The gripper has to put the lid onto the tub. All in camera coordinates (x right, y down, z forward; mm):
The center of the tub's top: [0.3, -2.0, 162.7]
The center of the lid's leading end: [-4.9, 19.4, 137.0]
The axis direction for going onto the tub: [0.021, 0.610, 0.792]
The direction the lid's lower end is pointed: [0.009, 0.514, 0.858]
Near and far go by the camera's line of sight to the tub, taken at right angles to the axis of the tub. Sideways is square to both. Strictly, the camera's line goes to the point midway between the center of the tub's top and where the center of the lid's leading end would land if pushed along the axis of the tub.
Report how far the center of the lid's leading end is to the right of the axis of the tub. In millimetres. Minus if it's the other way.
-7
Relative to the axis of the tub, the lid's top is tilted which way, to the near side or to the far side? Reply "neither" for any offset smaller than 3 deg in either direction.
near side
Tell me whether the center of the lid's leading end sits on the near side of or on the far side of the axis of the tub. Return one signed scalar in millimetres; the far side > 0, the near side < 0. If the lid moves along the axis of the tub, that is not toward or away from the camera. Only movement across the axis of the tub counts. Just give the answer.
-32
